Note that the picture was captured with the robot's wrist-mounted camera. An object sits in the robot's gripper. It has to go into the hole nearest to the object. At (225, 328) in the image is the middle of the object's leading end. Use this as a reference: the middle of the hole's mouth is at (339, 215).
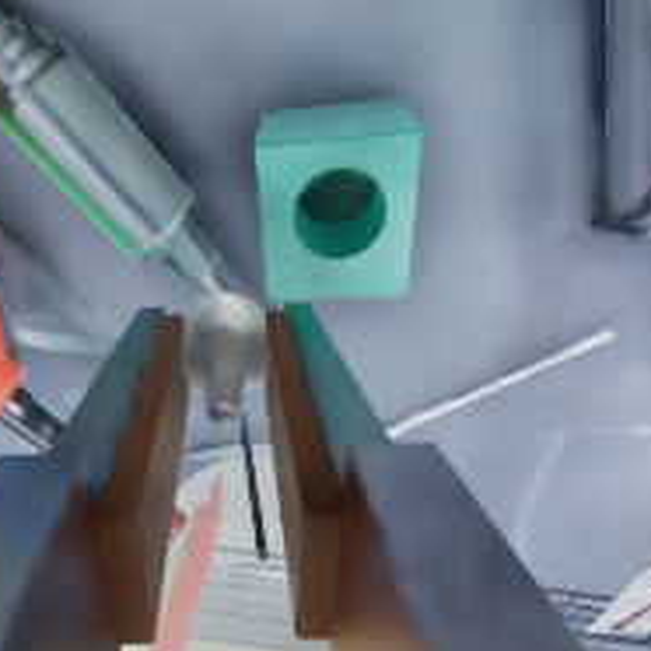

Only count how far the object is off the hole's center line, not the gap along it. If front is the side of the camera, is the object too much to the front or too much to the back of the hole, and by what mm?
Too much to the back, 10.4 mm.
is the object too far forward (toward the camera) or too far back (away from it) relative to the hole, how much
too far back, 10.4 mm
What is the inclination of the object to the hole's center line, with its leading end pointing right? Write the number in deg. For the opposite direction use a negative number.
-6
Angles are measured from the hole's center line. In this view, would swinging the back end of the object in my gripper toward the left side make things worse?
No
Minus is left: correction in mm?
17.4 mm
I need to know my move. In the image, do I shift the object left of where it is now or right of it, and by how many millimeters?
Right of it, 17.4 mm
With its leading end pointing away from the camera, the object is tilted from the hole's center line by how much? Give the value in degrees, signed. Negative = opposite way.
-2
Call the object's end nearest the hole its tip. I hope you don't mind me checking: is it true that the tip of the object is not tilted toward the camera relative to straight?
No
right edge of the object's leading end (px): (267, 328)
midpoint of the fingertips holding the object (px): (225, 355)
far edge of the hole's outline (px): (333, 259)
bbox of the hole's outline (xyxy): [292, 167, 387, 259]
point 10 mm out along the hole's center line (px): (342, 238)
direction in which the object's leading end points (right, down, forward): [0.02, -0.64, 0.77]
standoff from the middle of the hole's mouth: 22.5 mm
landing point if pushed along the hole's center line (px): (239, 265)
